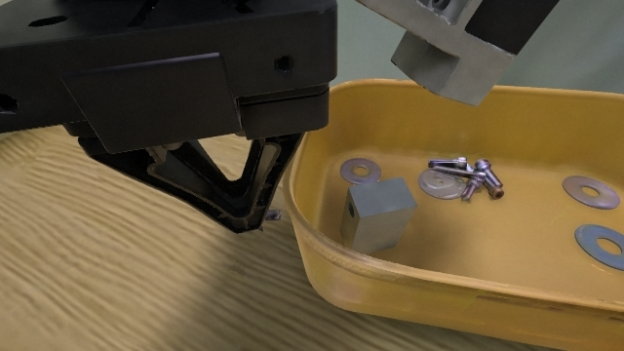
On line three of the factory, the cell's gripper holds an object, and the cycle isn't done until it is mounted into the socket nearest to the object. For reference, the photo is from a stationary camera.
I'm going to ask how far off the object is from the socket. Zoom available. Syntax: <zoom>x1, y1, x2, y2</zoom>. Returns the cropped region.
<zoom>250, 160, 370, 280</zoom>
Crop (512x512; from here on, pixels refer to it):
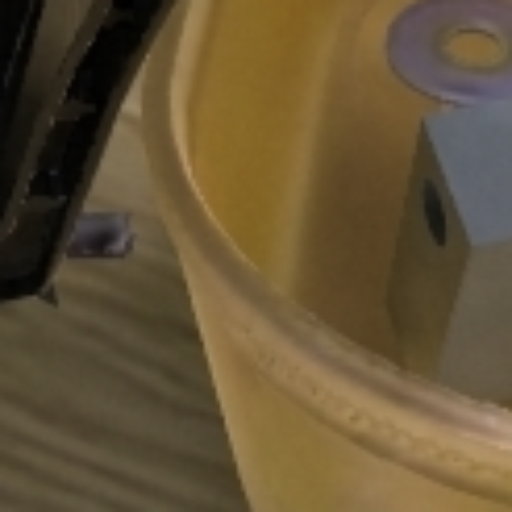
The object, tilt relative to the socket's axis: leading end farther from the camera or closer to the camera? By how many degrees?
farther, 9°
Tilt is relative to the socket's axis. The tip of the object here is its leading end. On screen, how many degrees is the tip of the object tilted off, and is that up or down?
8°, down
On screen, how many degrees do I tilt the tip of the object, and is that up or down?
8°, up
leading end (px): (133, 234)
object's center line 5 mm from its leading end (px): (91, 236)
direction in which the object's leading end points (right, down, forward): [0.95, -0.01, 0.30]
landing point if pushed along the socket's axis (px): (424, 178)
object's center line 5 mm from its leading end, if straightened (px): (91, 242)
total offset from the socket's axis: 4.5 mm
